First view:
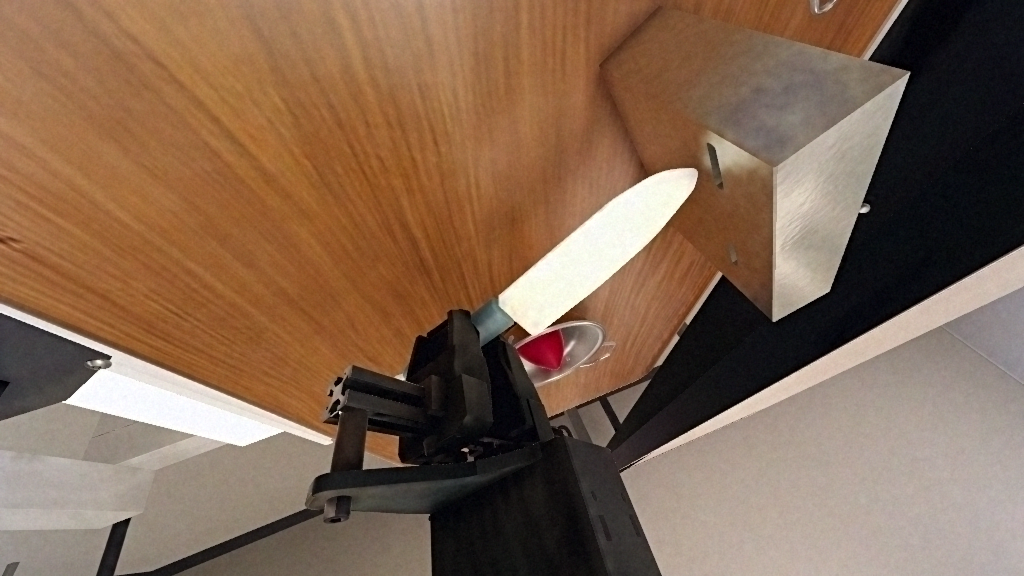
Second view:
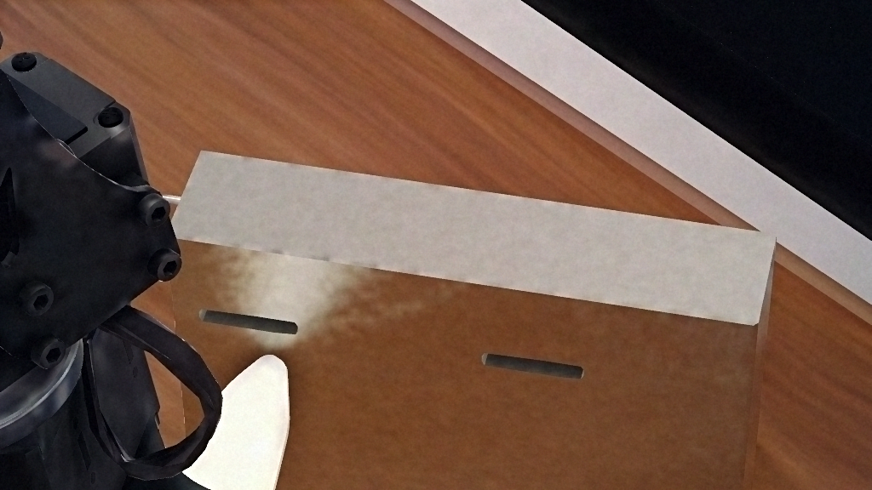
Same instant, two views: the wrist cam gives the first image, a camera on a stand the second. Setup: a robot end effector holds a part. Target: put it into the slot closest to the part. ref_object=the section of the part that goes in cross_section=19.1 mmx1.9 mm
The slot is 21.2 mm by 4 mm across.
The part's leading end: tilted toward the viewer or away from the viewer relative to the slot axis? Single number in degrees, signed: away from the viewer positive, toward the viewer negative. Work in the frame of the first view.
+1

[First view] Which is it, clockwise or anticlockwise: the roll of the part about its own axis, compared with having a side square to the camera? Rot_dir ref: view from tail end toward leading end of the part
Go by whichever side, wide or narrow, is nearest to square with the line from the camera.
Clockwise

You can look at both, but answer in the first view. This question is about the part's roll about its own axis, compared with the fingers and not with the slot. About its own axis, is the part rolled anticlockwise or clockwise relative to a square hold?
Anticlockwise

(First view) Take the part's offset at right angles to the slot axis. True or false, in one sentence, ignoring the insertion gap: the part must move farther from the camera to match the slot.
False, it must not move farther from the camera.

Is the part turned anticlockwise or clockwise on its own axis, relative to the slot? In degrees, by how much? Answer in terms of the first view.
Anticlockwise, 21°

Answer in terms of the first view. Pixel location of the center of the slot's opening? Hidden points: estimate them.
(715, 168)

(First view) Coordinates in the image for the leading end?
(697, 171)

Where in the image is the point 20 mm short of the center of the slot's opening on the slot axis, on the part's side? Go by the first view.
(657, 212)

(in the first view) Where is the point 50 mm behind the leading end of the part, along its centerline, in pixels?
(574, 264)

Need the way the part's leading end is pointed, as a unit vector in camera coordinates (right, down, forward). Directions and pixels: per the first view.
[0.75, -0.59, -0.31]

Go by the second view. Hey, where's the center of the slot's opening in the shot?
(248, 321)

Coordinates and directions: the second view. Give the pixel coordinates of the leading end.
(270, 355)

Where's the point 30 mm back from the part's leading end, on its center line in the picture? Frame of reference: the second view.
(230, 459)

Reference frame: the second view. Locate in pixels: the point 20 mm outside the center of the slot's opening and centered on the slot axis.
(222, 390)

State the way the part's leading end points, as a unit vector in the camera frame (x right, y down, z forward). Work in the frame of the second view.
[0.23, -0.67, 0.71]

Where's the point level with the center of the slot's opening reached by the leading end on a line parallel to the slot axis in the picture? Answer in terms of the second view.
(272, 349)

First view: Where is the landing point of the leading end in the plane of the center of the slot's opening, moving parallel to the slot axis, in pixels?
(702, 167)

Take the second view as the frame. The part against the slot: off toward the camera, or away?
away

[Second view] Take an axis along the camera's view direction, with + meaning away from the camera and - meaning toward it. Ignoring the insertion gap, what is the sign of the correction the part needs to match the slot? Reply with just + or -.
-
